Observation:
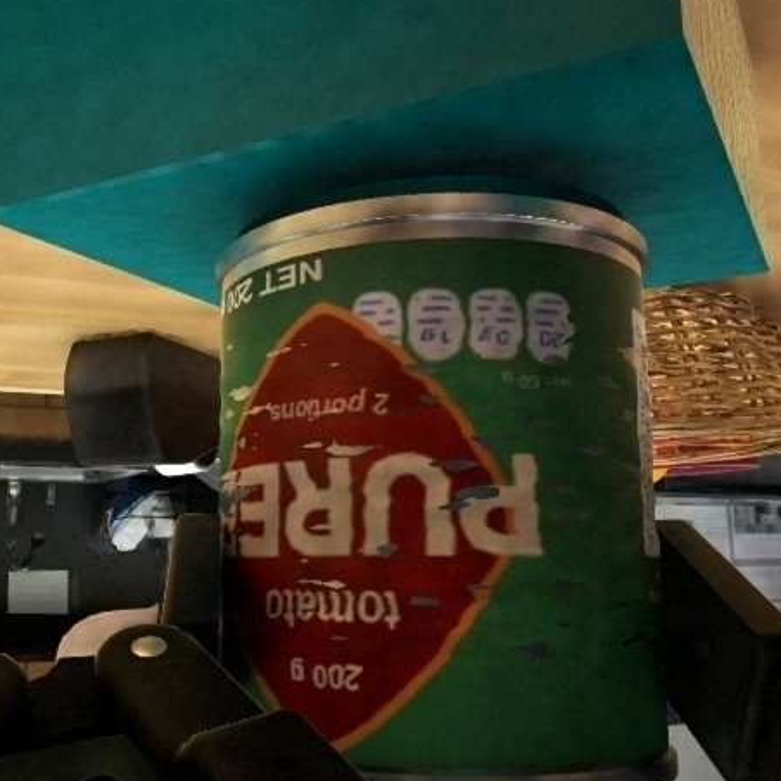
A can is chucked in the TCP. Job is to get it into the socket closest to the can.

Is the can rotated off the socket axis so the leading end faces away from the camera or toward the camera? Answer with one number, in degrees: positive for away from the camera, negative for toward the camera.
1
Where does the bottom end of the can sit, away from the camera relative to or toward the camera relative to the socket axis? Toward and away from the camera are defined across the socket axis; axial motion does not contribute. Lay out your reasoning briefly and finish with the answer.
Leading end at (424,269), socket at (423,246)
Gap along the axis ≈ 9.6 mm
Pushed straight in, it lands at (422,212)
Its miss has a component of 34.0 px toward the camera
Scale that way ≈ 1.83 px/mm
Offset = 34.0 / 1.83 = 18.6 mm
So: toward
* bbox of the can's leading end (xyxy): [217, 190, 647, 322]
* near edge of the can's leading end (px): (421,191)
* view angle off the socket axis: 73°
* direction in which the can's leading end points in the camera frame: [0.01, -0.99, 0.16]
